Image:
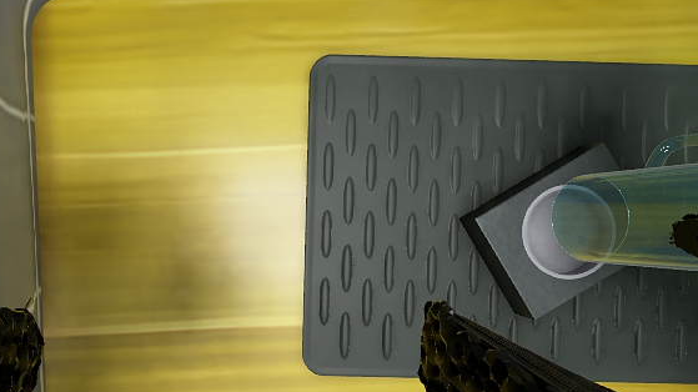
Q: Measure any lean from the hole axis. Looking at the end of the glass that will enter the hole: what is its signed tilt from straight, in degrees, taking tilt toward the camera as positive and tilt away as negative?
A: 6°
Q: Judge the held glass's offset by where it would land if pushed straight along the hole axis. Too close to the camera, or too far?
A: Too far.
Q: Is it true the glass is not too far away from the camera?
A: No
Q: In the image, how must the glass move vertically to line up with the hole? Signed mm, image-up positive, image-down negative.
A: -12.6 mm
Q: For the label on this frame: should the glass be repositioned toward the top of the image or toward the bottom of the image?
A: Bottom
